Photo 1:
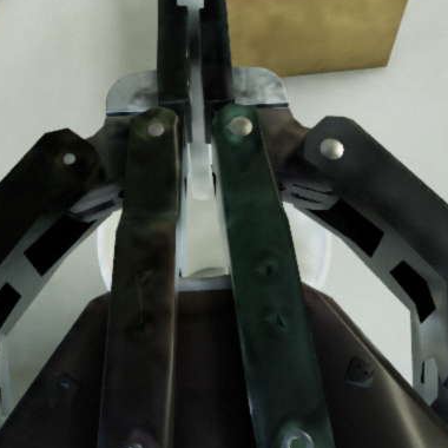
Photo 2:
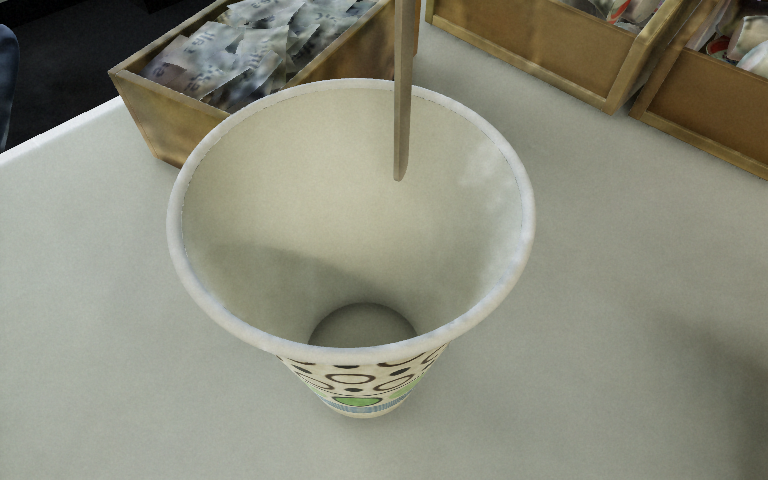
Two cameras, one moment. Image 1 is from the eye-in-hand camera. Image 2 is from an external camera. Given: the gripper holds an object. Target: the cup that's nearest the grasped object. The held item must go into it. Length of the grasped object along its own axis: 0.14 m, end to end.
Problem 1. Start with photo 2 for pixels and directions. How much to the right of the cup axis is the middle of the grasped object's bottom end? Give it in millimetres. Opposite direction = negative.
+11.2

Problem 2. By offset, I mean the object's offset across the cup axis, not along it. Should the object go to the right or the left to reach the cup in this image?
The left
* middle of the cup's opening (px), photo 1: [213, 227]
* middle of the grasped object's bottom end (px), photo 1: [201, 198]
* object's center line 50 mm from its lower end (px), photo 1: [197, 130]
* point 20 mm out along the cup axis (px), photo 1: [212, 203]
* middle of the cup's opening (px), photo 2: [353, 185]
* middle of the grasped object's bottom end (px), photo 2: [400, 177]
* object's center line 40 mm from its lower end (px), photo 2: [405, 7]
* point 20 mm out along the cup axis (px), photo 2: [349, 119]
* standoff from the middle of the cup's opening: 2.7 mm
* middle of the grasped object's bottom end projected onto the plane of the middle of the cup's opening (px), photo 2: [400, 185]
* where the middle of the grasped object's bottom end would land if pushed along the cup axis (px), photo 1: [201, 201]

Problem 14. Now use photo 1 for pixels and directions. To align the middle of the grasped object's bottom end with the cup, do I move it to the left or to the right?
right
